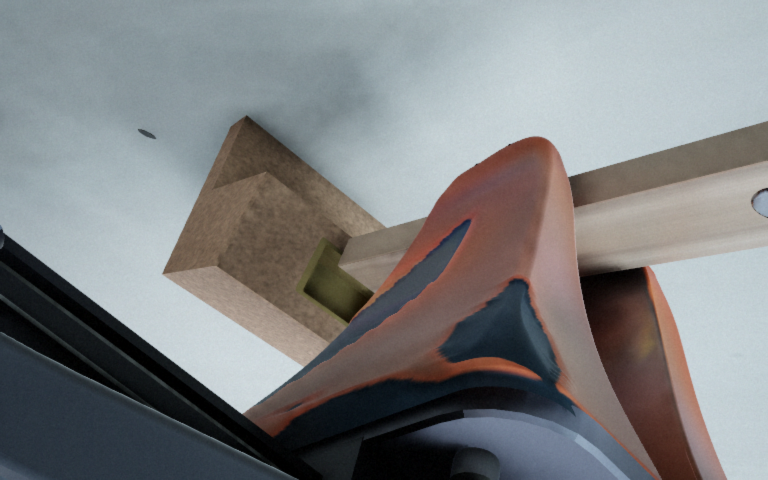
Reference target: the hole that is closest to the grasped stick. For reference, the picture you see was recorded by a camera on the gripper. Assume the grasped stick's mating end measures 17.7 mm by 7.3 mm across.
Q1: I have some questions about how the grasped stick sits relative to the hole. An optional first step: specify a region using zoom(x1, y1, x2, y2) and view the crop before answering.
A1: zoom(250, 160, 500, 410)
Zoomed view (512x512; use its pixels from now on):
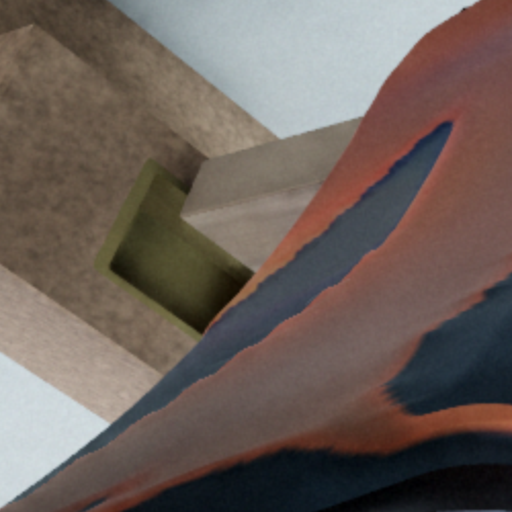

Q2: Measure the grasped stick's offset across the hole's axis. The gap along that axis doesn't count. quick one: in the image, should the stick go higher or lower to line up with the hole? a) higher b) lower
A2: b

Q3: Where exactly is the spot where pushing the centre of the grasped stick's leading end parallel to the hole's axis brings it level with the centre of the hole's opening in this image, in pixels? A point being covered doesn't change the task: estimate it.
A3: (238, 233)

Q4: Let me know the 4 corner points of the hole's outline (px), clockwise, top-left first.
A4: (156, 172), (302, 281), (259, 375), (107, 268)

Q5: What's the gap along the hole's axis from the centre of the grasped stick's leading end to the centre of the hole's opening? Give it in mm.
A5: 1.9 mm

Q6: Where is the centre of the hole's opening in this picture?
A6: (208, 275)

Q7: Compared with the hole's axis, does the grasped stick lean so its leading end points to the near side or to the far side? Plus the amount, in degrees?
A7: near side, 3°

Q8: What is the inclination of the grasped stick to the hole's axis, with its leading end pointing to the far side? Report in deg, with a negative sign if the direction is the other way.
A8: -3

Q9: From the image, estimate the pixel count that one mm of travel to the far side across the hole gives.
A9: 7.7

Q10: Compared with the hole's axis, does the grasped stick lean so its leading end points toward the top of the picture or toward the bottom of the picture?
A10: down

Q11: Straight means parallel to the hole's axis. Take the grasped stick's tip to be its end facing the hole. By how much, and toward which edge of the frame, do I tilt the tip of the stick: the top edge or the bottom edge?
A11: 4° toward the top edge

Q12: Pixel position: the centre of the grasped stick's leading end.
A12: (248, 232)

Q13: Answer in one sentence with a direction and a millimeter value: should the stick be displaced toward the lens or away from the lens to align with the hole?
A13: It should be displaced 4.5 mm toward the lens.
